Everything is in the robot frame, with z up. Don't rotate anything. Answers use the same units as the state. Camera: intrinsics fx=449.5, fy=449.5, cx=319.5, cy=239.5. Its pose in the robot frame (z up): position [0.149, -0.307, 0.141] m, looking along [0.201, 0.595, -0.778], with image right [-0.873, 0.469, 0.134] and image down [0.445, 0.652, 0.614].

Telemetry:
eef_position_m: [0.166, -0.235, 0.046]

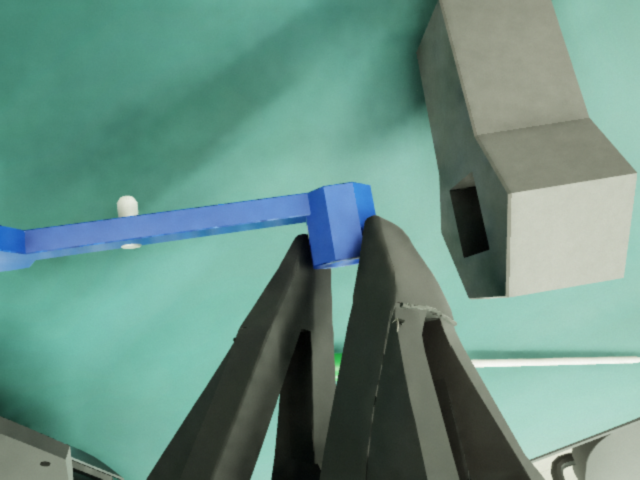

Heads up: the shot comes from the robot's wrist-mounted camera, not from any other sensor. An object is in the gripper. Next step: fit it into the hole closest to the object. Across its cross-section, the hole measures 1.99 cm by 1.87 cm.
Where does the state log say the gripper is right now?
[0.166, -0.235, 0.046]

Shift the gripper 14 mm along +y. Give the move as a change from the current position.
[0.000, 0.014, 0.000]
